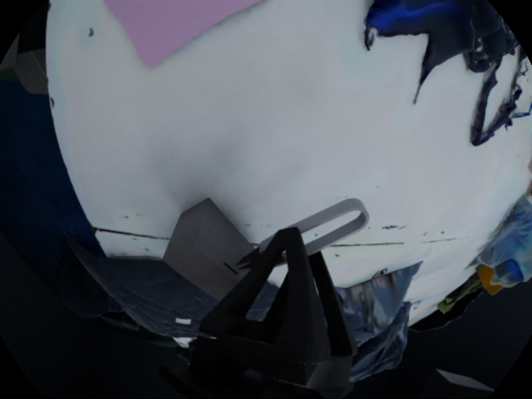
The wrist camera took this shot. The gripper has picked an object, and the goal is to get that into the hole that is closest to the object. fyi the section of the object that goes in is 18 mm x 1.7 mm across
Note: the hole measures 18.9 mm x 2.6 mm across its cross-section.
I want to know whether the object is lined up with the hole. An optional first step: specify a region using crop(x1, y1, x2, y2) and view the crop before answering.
crop(210, 220, 310, 320)
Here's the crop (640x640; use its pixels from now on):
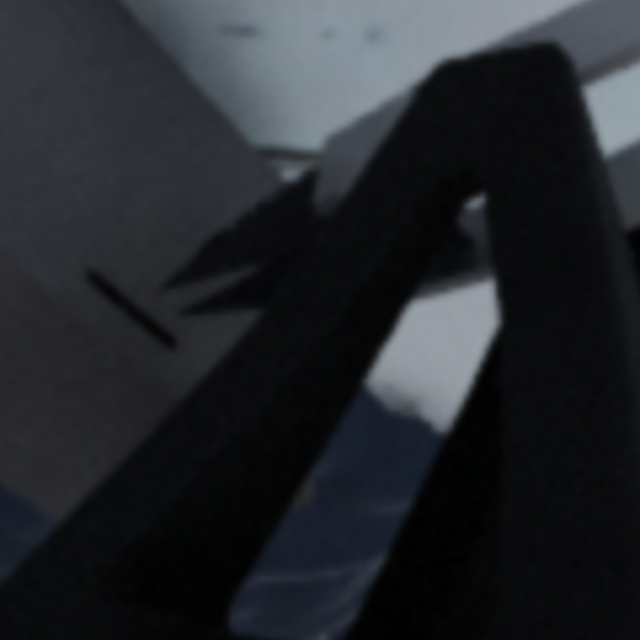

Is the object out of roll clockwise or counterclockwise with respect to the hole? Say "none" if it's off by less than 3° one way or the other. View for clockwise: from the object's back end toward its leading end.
clockwise

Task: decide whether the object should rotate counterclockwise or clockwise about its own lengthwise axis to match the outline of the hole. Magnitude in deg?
counterclockwise, 11.3°

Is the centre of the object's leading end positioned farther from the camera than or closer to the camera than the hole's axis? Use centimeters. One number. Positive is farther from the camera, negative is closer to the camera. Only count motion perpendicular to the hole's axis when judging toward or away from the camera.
-0.02

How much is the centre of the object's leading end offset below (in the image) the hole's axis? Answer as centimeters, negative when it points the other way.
0.05

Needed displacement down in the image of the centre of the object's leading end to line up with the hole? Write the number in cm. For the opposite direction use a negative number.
-0.05

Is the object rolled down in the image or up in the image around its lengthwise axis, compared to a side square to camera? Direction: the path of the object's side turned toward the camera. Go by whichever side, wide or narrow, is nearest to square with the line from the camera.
down

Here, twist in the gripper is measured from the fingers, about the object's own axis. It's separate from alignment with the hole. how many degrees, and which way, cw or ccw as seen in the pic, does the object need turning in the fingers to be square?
19.5° ccw

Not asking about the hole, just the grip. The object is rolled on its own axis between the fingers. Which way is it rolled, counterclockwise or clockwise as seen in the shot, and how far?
Clockwise, 19.5°

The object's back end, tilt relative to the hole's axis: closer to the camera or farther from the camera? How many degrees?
closer, 8.6°
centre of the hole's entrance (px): [133, 311]
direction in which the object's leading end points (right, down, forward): [-0.81, 0.45, 0.38]
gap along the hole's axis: 0.49 cm
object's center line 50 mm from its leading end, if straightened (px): [531, 158]
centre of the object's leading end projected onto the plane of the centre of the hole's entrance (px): [133, 315]
